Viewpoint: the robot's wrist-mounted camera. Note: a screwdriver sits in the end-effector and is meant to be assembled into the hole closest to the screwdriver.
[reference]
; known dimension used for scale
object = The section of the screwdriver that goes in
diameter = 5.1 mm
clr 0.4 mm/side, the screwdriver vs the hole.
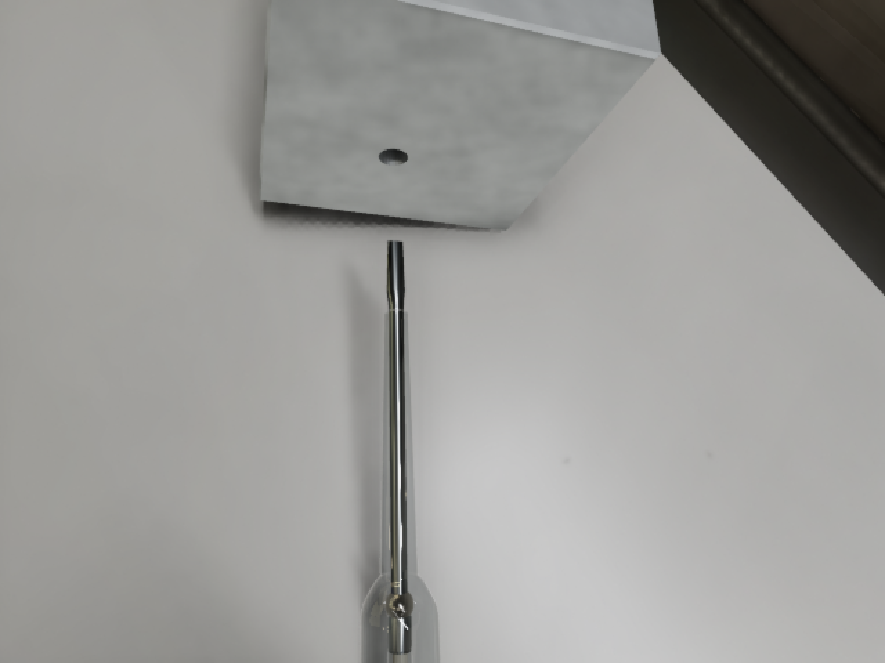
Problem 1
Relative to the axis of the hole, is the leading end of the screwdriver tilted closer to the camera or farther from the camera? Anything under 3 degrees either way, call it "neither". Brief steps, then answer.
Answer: If it were straight, the screwdriver would be seen about 64° from end-on
It's seen about 74° from end-on
Its back end leans 74 - 64 = 10° farther from the camera, so its leading end points closer to the camera
Answer: closer
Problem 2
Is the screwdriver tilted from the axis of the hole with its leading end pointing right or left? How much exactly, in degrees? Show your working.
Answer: Leading end at (395, 241)
50 mm back along its center line: (398, 513)
If it were straight, that would be at (395, 517)
The difference has a component of 2.7 px right
At about 5.86 px/mm, that's 2.7 / 5.86 = 0.5 mm
Its back end leans asin(0.5 / 50) = 1° that way, so its leading end points left
Answer: left, 1 degree
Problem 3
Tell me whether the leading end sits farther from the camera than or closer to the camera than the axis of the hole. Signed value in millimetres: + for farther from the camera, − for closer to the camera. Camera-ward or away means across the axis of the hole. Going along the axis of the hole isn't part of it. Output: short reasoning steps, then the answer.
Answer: Leading end at (395, 241), hole at (393, 157)
Gap along the axis ≈ 19.3 mm
Pushed straight in, it lands at (395, 153)
Its miss has a component of 4.4 px closer to the camera
Scale that way ≈ 2.89 px/mm
Offset = 4.4 / 2.89 = 1.5 mm
Answer: -1.5
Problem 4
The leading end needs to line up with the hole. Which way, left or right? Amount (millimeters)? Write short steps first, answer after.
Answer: Leading end at (395, 241), hole at (393, 157)
Gap along the axis ≈ 19.3 mm
Pushed straight in, it lands at (395, 153)
Its miss has a component of 1.9 px right
Scale that way ≈ 5.02 px/mm
Offset = 1.9 / 5.02 = 0.4 mm
Answer: left, 0.4 mm
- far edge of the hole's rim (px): (393, 165)
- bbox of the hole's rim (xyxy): [378, 148, 407, 165]
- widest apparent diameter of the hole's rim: 29 px
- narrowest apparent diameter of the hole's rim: 17 px
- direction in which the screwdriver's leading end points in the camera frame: [-0.02, -0.99, 0.13]
